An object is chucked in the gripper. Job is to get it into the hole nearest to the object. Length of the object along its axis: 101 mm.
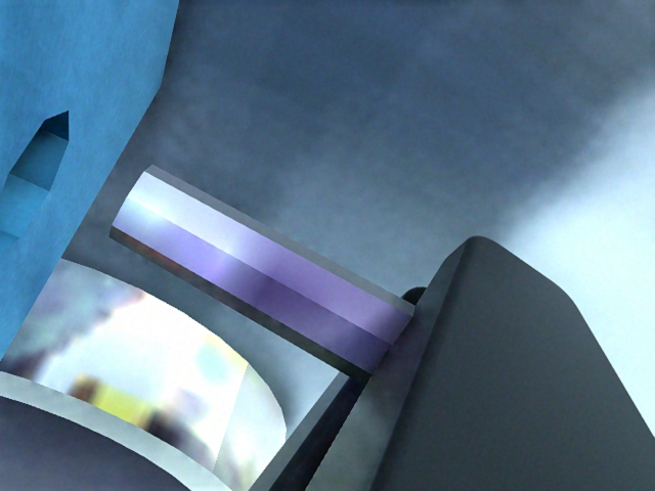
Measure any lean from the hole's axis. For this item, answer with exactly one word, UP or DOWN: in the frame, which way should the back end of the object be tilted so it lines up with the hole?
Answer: UP
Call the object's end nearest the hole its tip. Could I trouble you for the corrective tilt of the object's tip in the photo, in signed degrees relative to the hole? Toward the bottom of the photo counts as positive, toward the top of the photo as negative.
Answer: +4.9°
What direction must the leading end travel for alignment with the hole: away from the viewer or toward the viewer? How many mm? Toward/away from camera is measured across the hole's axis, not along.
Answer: toward, 0.4 mm
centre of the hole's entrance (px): (31, 183)
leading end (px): (130, 200)
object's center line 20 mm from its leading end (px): (366, 332)
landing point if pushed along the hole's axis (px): (44, 161)
